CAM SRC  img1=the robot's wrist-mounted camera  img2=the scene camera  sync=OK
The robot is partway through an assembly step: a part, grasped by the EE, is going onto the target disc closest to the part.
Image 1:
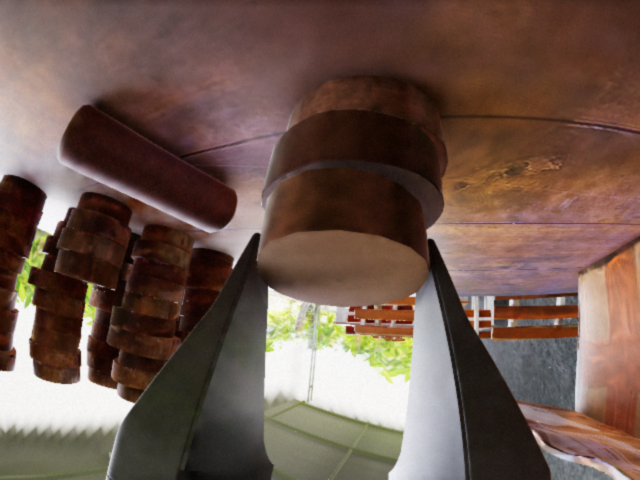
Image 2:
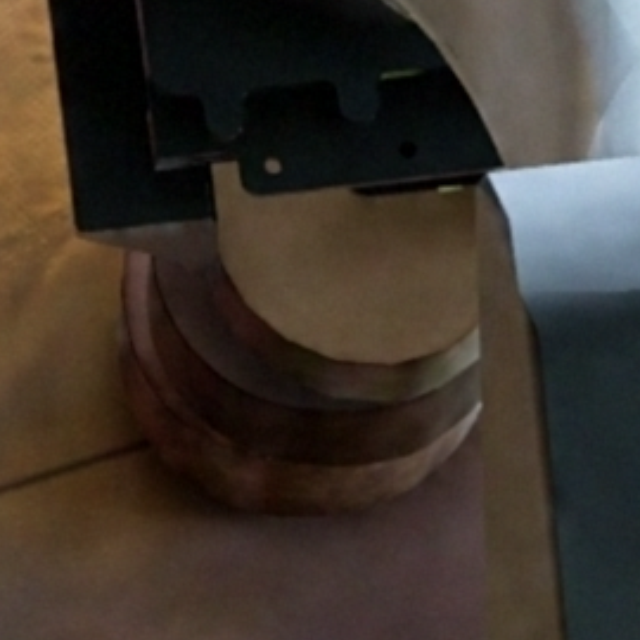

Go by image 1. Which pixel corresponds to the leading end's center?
(343, 226)
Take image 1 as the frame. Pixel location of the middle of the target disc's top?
(354, 215)
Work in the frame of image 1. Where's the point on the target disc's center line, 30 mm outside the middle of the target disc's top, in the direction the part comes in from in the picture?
(348, 300)
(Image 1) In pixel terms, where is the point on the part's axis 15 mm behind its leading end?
(341, 269)
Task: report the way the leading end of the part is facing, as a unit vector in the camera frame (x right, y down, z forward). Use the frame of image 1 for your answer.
[0.08, -0.87, 0.48]
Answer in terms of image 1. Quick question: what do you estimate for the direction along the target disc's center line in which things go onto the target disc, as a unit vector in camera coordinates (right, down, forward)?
[0.10, -0.94, 0.32]
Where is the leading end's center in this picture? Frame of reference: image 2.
(360, 243)
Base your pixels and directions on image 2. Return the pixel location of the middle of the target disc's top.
(331, 237)
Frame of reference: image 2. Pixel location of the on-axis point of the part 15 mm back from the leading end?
(364, 208)
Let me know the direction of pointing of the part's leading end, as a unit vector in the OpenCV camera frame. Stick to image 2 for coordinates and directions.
[0.00, 0.37, 0.93]
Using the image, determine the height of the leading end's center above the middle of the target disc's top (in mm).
7.1 mm
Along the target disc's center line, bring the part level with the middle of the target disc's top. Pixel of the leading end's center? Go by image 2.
(357, 266)
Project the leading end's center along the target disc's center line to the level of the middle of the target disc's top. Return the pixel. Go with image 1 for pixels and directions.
(345, 207)
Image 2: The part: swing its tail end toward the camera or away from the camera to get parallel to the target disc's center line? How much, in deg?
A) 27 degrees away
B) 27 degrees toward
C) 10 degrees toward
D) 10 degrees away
D
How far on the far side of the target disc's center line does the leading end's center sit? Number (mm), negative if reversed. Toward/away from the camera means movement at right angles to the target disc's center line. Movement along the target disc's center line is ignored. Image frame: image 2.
-5.0
